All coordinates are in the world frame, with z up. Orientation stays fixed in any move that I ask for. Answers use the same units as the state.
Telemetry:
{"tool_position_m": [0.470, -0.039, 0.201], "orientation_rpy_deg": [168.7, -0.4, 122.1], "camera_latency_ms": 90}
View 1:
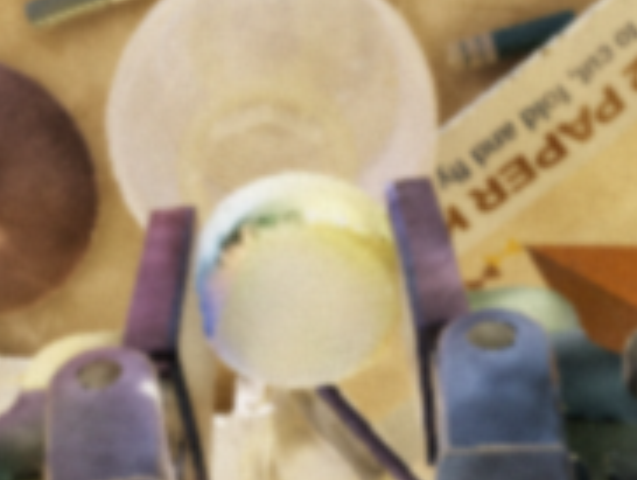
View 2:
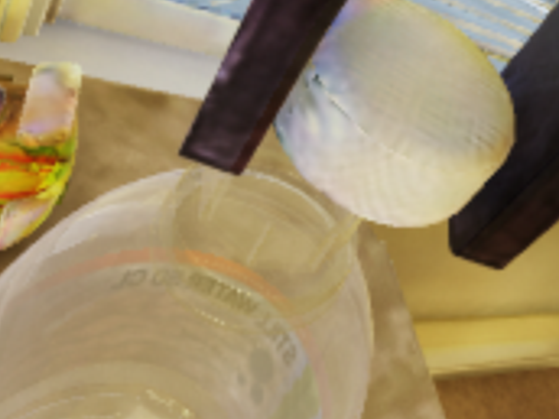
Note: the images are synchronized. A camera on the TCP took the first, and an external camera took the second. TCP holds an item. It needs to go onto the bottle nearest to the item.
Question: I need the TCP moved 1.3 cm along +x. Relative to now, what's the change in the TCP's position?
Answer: [0.013, 0.000, 0.000]
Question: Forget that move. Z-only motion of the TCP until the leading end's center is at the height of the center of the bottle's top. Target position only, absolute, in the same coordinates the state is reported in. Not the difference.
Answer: [0.470, -0.039, 0.184]
